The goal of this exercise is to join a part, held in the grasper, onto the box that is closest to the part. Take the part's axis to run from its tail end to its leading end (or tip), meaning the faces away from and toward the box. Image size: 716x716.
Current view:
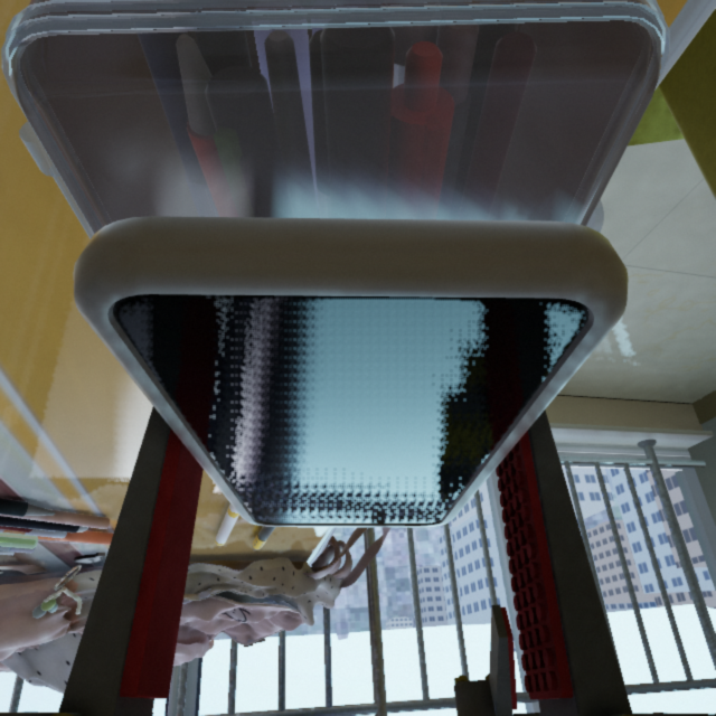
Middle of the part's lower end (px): (349, 424)
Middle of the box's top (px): (349, 405)
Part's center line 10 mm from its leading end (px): (349, 464)
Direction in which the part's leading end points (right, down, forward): [0.00, -0.89, 0.46]
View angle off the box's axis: 65°
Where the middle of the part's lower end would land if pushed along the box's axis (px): (348, 405)

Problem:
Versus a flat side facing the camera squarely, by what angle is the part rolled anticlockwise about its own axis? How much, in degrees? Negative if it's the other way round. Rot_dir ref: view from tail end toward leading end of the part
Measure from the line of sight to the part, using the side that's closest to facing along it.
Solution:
0

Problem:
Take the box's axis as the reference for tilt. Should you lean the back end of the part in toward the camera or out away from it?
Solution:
toward

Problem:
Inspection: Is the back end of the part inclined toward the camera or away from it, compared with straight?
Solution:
The back end is inclined 2° away from the camera.

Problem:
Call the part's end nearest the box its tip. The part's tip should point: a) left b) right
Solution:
a

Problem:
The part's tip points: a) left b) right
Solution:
b

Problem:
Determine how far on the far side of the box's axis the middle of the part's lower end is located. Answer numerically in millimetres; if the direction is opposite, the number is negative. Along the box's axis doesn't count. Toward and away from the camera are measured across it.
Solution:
0.0

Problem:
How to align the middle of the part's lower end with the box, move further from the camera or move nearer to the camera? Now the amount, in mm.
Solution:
0.0 mm

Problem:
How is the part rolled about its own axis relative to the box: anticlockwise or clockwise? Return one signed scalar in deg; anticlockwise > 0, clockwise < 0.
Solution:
-1
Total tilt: 4°
